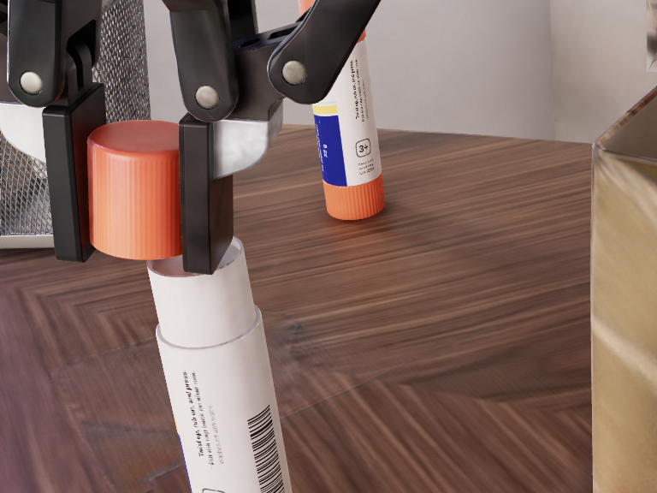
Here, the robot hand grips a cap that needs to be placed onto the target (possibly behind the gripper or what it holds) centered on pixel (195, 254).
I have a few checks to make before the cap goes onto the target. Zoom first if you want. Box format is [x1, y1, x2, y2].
[0, 70, 350, 420]
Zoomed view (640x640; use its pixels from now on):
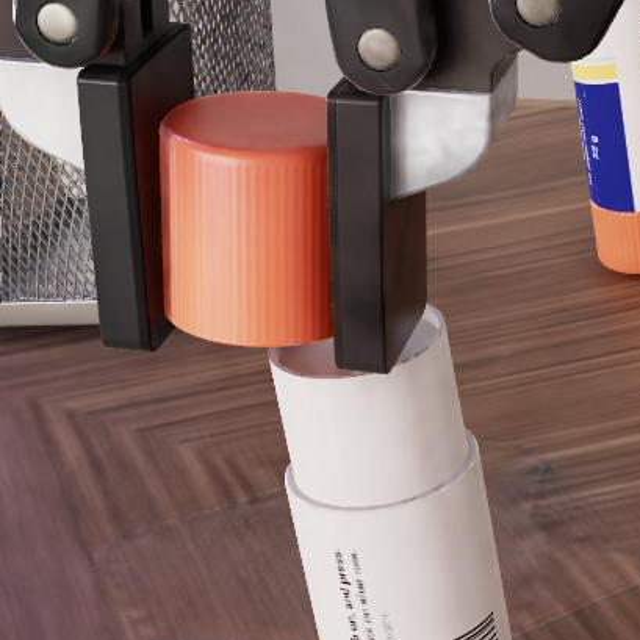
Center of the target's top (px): (356, 336)
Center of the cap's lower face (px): (268, 306)
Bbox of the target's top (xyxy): [268, 296, 444, 379]
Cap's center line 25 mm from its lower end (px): (266, 122)
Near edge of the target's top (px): (366, 375)
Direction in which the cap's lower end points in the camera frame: [-0.05, 0.92, 0.39]
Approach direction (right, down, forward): [0.13, 0.89, 0.44]
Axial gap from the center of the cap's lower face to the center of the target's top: 7 mm
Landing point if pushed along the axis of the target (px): (279, 357)

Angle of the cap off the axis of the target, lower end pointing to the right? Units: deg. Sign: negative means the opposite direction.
-11

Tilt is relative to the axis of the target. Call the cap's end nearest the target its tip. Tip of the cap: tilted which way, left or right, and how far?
11° to the left

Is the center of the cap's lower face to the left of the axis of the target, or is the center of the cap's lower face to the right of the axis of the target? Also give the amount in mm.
Left, 11 mm

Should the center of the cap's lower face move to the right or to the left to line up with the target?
Right

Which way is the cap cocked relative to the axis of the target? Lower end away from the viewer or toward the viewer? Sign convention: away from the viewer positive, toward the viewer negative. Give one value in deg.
-1

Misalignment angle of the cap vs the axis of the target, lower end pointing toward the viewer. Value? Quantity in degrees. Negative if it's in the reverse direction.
1

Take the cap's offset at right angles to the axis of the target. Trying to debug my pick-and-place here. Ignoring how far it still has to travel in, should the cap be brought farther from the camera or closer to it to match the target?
Farther

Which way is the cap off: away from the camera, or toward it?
toward
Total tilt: 11°
